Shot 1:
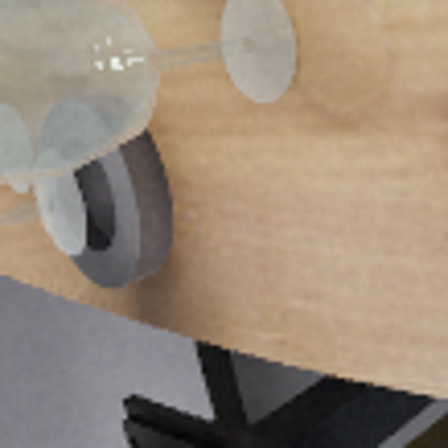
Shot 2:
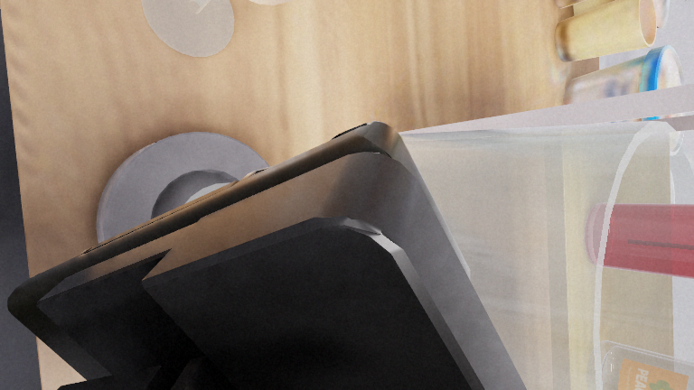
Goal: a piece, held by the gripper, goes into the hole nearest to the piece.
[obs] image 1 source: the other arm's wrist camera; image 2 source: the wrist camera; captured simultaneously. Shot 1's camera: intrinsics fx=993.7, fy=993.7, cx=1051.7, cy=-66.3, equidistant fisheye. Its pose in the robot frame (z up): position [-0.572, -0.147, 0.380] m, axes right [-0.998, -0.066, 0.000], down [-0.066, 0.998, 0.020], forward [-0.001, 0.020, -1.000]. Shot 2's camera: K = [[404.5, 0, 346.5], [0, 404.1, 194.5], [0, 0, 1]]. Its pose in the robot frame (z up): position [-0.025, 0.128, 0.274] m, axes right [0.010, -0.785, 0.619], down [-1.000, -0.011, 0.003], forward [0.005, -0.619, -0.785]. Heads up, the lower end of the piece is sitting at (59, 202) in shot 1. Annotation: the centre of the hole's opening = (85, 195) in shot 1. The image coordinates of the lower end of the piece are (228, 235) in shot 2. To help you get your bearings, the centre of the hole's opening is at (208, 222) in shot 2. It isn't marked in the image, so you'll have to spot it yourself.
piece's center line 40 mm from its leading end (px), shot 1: (6, 218)
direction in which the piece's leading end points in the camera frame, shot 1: [0.02, -0.02, 1.00]
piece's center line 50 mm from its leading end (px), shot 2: (269, 242)
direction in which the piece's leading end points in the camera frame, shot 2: [-0.62, 0.02, 0.79]
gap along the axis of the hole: 24.4 mm
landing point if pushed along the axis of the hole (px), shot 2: (212, 232)
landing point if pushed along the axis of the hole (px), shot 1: (89, 193)
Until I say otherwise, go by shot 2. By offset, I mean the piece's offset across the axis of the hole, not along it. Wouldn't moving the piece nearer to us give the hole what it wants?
Yes
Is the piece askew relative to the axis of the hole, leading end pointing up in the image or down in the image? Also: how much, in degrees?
down, 1.2°
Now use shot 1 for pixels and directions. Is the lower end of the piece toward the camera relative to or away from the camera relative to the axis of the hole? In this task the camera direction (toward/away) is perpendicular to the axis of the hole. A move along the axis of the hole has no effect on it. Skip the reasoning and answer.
toward
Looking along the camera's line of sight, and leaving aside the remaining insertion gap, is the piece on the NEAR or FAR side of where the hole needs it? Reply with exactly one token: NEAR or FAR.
NEAR
